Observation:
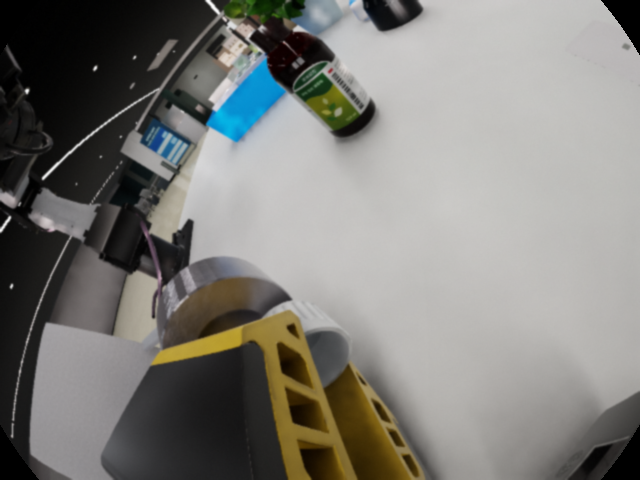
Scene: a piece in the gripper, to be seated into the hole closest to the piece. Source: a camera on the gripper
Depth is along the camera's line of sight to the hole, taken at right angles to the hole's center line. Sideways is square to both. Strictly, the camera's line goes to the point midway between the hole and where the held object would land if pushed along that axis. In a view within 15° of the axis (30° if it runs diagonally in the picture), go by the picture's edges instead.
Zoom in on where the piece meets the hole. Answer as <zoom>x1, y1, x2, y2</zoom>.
<zoom>180, 230, 410, 460</zoom>
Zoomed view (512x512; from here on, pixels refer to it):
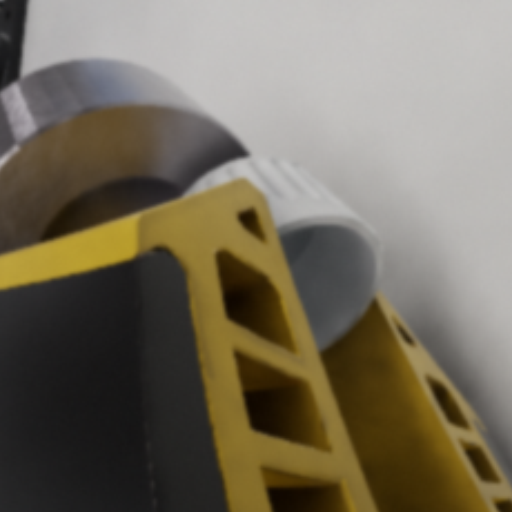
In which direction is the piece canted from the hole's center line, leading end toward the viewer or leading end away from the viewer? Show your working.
Leading end at [245, 226]
10 mm back along its center line: [269, 260]
If it were straight, that would be at [277, 258]
The difference has a component of 3.3 px toward the viewer
At about 4.0 px/mm, that's 3.3 / 4.0 = 0.8 mm
Its rear end leans asin(0.8 / 10) = 5° that way, so its leading end points away from the viewer
So: away
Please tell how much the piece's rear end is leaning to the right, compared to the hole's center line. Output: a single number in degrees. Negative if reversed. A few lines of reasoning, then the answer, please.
Leading end at [245, 226]
10 mm back along its center line: [269, 260]
If it were straight, that would be at [277, 258]
The difference has a component of 7.9 px to the left
At about 6.22 px/mm, that's 7.9 / 6.22 = 1.3 mm
Its rear end leans asin(1.3 / 10) = 7° that way, so its leading end points to the right
So: -7
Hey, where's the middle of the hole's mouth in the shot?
[125, 256]
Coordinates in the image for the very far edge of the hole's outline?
[169, 303]
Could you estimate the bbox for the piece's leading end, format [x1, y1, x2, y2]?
[162, 152, 320, 292]
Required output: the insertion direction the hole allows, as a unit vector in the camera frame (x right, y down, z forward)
[-0.59, -0.25, 0.76]
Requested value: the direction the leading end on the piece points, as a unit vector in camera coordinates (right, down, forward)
[-0.47, -0.25, 0.85]
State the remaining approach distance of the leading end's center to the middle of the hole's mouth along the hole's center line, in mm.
4.1 mm
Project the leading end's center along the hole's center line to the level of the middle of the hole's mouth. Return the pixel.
[233, 215]
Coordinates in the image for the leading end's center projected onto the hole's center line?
[134, 271]
